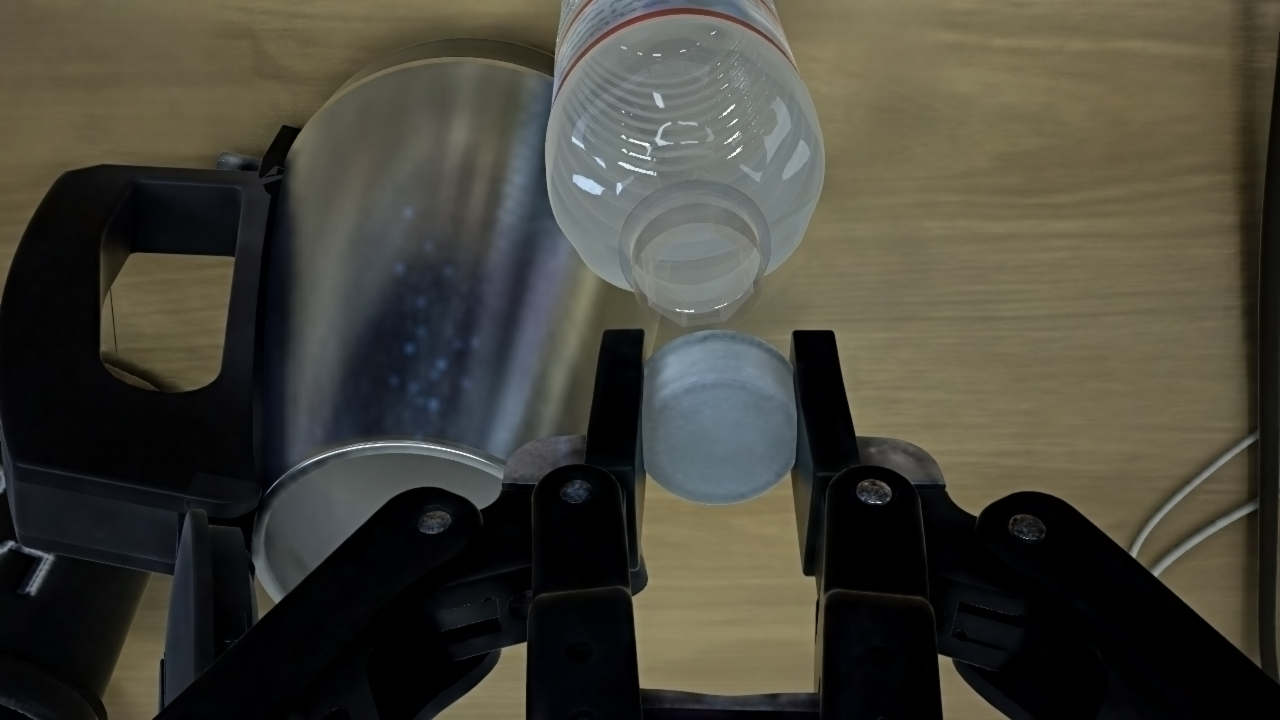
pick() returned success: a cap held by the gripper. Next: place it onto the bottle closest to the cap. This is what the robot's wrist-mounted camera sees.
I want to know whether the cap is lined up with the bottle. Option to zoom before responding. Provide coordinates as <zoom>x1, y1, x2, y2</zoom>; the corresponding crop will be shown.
<zoom>510, 150, 850, 490</zoom>
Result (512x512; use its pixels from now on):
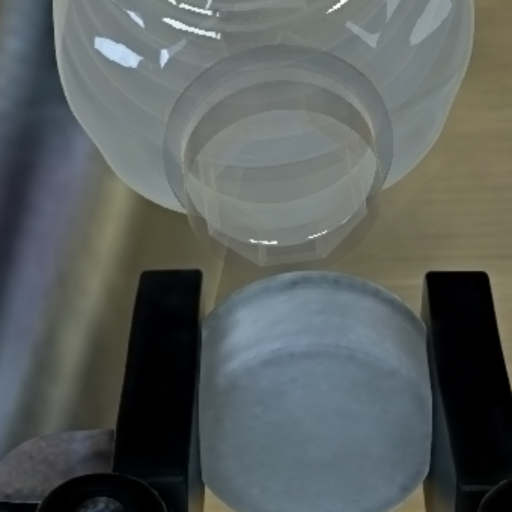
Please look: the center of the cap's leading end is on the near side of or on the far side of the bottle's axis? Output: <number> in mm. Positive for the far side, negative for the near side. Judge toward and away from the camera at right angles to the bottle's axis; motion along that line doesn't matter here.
4.4
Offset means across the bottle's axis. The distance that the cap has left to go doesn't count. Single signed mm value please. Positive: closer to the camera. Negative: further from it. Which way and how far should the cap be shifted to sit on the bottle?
4.4
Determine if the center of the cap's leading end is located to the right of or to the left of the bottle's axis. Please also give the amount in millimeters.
0.3 mm right
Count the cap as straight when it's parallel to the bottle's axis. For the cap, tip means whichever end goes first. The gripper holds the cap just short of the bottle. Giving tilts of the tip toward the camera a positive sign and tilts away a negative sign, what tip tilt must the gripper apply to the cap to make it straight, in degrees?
+4°
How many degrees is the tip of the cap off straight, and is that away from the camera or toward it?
4°, away from the camera
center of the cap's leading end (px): (310, 378)
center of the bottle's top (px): (284, 197)
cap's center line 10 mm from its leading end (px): (313, 432)
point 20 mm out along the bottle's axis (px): (296, 290)
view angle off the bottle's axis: 33 degrees
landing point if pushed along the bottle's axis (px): (290, 226)
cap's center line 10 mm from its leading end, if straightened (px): (318, 437)
